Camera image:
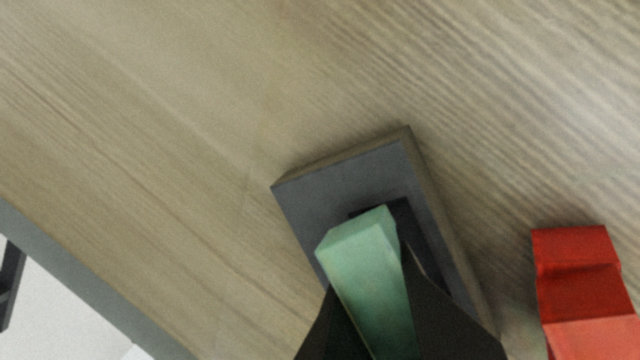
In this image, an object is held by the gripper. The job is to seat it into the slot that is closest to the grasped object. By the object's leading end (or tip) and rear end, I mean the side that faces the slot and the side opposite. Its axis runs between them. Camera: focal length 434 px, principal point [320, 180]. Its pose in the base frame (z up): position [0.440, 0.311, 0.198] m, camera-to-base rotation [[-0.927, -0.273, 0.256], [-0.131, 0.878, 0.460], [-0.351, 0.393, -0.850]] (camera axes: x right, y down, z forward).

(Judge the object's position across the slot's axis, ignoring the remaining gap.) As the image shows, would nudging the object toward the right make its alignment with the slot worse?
No

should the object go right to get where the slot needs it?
yes

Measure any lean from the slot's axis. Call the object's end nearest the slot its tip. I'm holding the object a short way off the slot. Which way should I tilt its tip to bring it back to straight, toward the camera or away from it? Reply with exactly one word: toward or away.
toward

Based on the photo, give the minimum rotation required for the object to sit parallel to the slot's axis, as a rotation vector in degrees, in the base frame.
[-13, 4, 0]

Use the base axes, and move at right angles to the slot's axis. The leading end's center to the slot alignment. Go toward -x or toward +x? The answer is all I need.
-x

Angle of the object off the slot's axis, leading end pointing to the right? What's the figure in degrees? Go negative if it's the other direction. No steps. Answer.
-3

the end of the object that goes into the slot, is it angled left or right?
left

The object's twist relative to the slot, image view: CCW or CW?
CCW

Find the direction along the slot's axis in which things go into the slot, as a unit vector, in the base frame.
[0.00, 0.00, -1.00]

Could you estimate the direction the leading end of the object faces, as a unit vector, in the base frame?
[0.06, 0.23, -0.97]

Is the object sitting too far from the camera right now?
Yes

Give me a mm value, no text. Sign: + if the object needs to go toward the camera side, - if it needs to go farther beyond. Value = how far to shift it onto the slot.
1.1
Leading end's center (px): [387, 274]
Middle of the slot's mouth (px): [401, 260]
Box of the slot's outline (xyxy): [347, 195, 456, 316]
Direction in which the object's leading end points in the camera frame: [0.25, -0.20, 0.95]
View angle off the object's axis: 24 degrees
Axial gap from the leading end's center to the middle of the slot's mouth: 12.8 mm
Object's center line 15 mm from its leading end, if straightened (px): [380, 294]
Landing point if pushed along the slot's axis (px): [393, 258]
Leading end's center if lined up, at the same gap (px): [396, 275]
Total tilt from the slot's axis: 14 degrees
